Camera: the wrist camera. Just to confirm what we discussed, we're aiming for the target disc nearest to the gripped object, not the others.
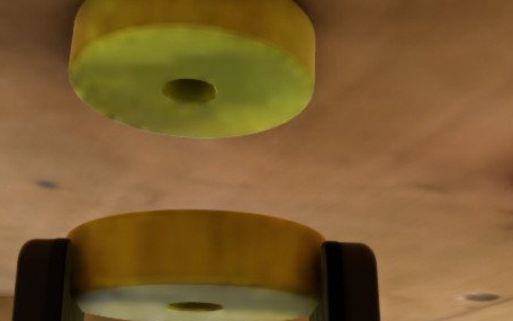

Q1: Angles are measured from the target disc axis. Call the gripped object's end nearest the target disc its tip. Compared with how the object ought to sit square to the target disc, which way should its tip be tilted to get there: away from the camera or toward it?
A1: Away from the camera

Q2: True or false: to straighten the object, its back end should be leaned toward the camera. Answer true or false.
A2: true

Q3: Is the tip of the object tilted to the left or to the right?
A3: The tip is tilted to the left.

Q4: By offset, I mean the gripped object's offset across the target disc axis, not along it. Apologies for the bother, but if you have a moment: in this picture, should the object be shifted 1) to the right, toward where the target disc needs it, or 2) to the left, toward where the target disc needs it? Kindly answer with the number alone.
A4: 2

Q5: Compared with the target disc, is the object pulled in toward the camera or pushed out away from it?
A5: Pushed out

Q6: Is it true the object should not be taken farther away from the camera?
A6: Yes

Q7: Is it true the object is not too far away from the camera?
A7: No
